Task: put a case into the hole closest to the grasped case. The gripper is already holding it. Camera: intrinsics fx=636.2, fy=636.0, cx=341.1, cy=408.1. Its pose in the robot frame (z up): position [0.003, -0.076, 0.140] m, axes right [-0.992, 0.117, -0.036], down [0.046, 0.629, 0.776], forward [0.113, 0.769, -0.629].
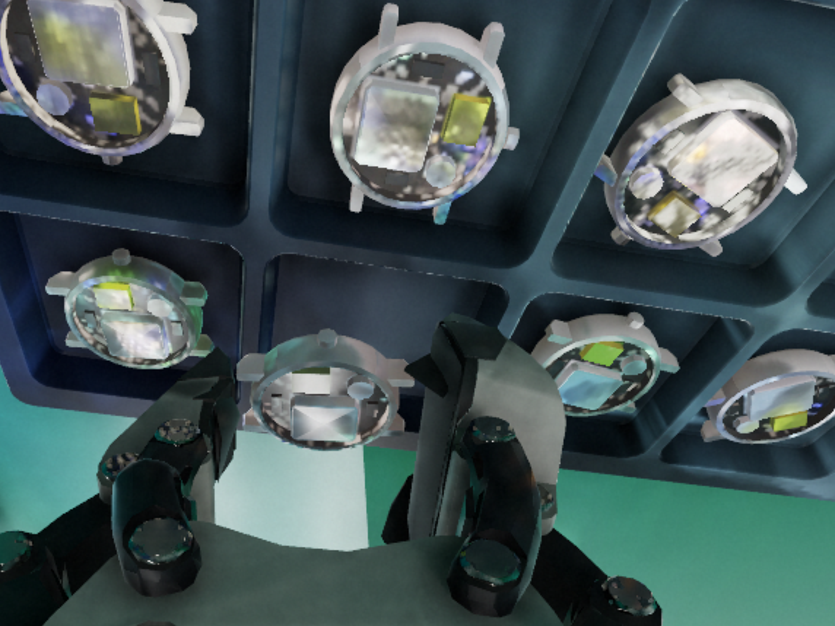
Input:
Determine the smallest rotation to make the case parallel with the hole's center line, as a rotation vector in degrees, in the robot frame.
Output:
[0, 1, 0]
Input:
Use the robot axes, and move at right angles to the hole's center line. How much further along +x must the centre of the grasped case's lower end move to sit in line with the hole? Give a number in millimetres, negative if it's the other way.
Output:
-10.4
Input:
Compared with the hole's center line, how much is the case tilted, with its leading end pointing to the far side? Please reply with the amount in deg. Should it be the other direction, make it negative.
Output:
0
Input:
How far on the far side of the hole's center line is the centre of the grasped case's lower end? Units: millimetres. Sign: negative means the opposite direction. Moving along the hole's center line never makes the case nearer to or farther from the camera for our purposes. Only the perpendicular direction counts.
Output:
-7.3
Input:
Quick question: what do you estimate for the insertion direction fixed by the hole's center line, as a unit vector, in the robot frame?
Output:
[0.00, 0.00, -1.00]
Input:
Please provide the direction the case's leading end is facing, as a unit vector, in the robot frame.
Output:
[0.02, -0.01, -1.00]
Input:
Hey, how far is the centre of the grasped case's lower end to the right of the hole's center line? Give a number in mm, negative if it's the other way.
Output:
-11.5
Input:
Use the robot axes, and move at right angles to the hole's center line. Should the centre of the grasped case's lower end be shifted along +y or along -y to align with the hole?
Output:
+y
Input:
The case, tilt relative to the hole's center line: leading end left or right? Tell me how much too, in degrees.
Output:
Left, 1°
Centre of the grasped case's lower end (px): [325, 380]
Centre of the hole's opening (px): [369, 357]
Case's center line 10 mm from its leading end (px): [324, 411]
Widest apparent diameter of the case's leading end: 141 px
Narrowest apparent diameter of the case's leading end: 93 px
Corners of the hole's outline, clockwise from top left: [267, 250], [515, 287], [444, 435], [254, 412]
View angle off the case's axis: 49°
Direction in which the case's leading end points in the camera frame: [0.01, -0.78, 0.63]
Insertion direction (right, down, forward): [0.04, -0.78, 0.63]
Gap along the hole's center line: 16.0 mm
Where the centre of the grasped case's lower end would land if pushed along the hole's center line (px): [328, 337]
